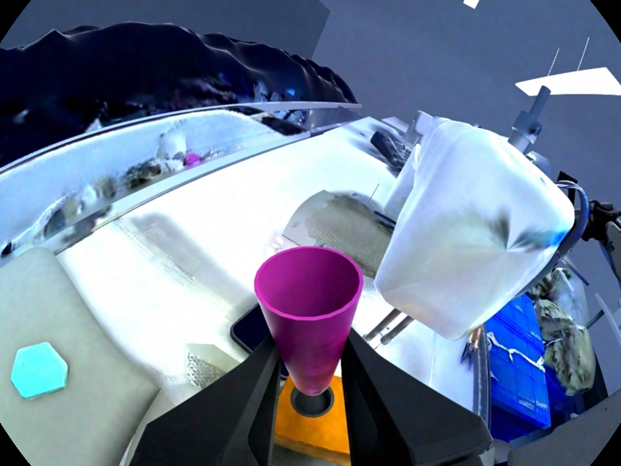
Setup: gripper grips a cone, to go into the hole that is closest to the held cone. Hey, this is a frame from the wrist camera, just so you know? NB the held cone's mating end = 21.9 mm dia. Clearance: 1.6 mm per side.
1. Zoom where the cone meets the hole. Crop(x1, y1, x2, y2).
crop(200, 280, 370, 450)
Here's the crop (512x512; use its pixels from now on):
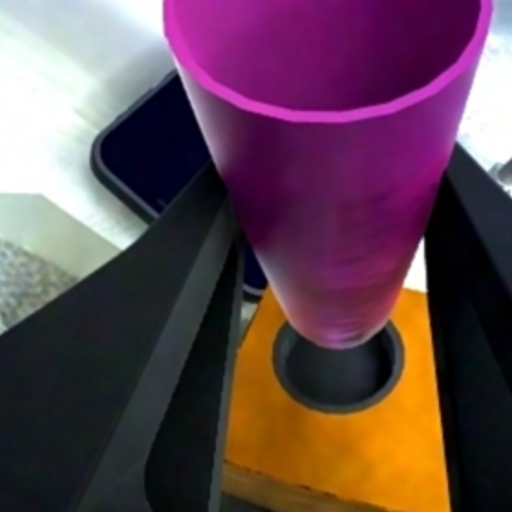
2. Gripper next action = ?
It's lined up and straight, so push it straight in.
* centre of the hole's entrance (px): (338, 354)
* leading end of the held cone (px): (338, 310)
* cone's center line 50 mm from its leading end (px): (335, 171)
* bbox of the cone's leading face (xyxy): [292, 271, 385, 351]
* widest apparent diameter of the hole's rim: 115 px
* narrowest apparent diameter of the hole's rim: 99 px
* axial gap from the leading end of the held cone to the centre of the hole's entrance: 28 mm
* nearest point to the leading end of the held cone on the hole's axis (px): (339, 308)
